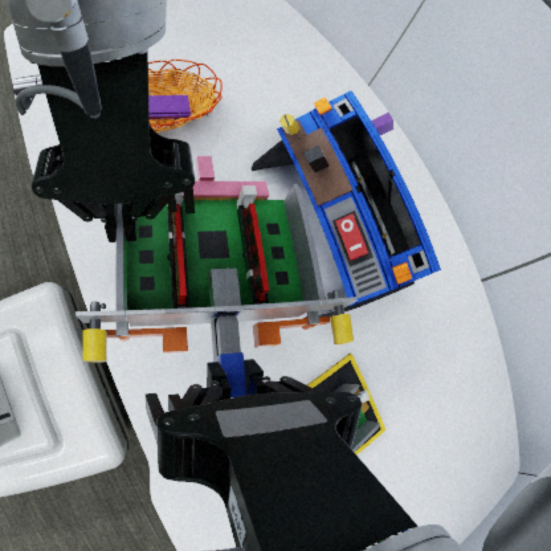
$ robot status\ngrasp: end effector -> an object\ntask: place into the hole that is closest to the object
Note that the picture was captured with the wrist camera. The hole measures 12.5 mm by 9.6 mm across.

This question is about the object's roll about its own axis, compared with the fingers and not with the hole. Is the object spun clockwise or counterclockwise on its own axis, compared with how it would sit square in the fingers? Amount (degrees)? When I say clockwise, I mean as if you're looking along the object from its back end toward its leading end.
Unclear from this view: somewhere between 27° clockwise and 5° counterclockwise. A closer look or another angle would help.

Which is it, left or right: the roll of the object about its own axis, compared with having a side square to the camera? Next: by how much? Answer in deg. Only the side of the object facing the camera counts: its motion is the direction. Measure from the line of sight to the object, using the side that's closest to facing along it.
Hard to tell from this view: somewhere between 15° left and 18° right. I'd look again from closer, or from another side.

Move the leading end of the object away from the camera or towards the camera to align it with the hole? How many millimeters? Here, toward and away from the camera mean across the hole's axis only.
Hard to tell from this view: probably between 1.0 mm towards and 16.0 mm away. A closer look or another angle would help.

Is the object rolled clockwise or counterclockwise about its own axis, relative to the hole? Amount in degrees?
Hard to tell from this view: somewhere between 26° clockwise and 6° counterclockwise. I'd look again from closer, or from another side.

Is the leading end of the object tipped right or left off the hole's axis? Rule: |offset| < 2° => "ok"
ok
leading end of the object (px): [226, 317]
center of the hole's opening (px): [226, 314]
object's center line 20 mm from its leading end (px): [229, 349]
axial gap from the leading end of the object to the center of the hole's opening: 2.7 mm
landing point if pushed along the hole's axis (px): [226, 312]
